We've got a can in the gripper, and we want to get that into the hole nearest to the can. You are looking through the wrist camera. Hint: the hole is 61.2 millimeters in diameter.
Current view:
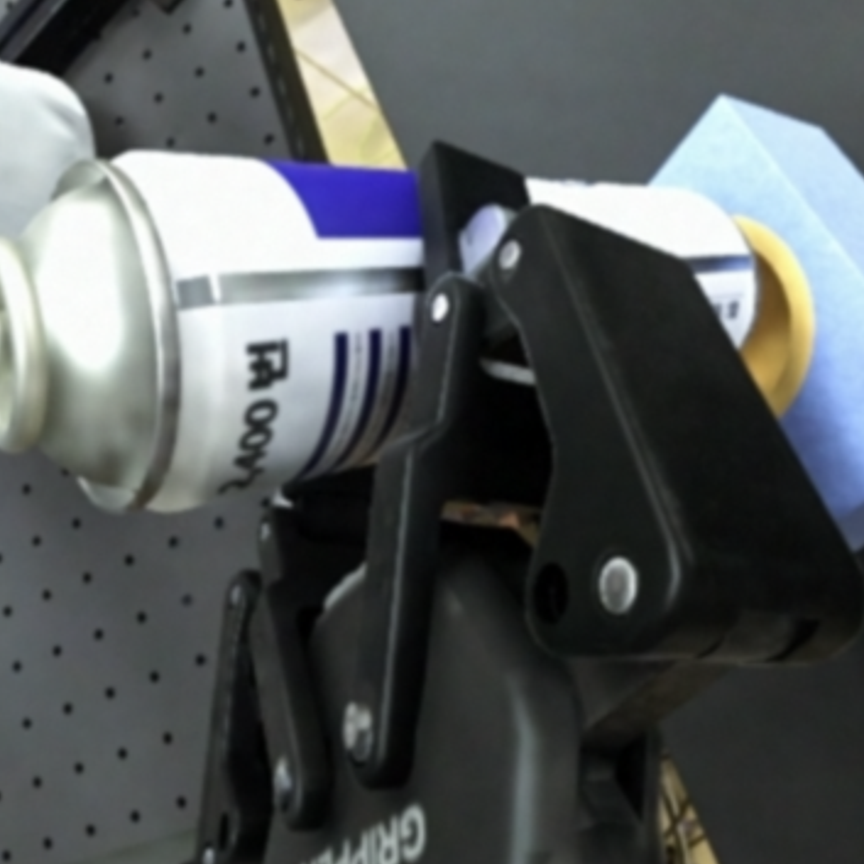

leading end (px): (675, 287)
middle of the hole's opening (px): (710, 329)
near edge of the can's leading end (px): (761, 291)
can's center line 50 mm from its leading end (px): (569, 296)
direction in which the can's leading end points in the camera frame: [0.70, -0.07, 0.71]
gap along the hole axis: 22 mm
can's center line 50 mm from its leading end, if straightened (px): (551, 274)
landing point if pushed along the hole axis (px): (721, 292)
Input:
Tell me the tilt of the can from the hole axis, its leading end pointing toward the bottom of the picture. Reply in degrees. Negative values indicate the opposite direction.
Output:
-6.5
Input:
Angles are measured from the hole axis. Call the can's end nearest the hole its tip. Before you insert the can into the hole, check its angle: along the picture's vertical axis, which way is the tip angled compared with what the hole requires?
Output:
Up
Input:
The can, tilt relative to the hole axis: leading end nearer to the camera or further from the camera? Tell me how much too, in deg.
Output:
further, 8.5 degrees
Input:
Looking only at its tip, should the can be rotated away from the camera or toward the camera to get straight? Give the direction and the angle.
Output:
Toward the camera, 8.5°
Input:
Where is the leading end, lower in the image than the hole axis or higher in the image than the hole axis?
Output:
higher
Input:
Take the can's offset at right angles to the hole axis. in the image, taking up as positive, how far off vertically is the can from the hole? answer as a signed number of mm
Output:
+12 mm
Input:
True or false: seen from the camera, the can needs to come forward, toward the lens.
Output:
False
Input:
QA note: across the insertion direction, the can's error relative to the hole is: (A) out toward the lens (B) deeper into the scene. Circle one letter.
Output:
A
